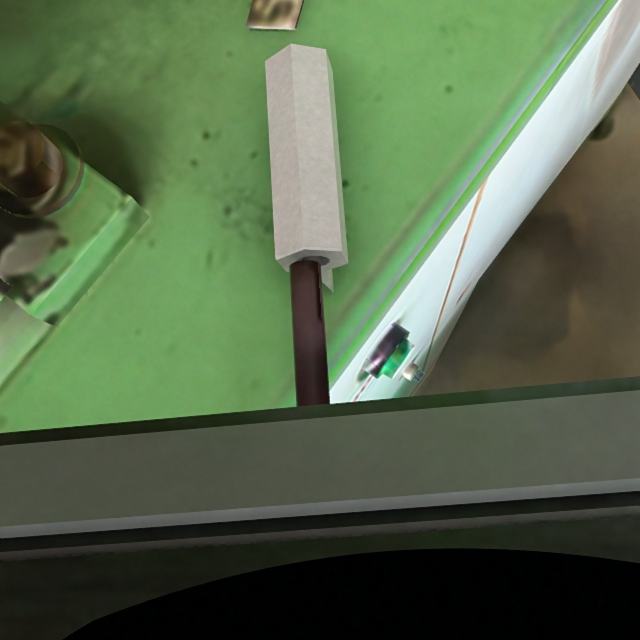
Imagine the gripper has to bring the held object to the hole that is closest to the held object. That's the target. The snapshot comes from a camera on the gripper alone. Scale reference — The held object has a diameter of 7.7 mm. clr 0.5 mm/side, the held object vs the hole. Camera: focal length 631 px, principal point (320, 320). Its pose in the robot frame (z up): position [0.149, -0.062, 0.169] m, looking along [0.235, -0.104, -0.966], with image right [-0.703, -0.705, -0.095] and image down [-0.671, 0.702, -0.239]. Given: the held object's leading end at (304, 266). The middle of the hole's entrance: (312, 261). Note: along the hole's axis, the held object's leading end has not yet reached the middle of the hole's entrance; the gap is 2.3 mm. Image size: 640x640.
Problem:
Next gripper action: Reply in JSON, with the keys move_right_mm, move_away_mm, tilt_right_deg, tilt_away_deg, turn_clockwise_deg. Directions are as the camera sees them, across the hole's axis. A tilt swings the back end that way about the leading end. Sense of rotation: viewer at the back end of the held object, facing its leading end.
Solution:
{"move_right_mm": 1.9, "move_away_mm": 3.6, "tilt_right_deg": 0, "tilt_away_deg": 4, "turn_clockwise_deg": 0}

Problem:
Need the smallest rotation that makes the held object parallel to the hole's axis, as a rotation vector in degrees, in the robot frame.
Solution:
[-2, -3, 0]

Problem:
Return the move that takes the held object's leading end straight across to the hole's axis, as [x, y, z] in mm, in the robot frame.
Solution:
[-1.0, -1.2, -3.8]

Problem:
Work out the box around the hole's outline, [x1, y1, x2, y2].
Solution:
[295, 255, 329, 267]

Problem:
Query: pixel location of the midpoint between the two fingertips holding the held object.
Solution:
(316, 484)

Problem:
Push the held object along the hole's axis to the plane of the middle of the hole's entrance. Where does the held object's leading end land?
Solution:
(304, 257)

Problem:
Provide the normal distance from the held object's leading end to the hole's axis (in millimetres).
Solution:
4.1 mm
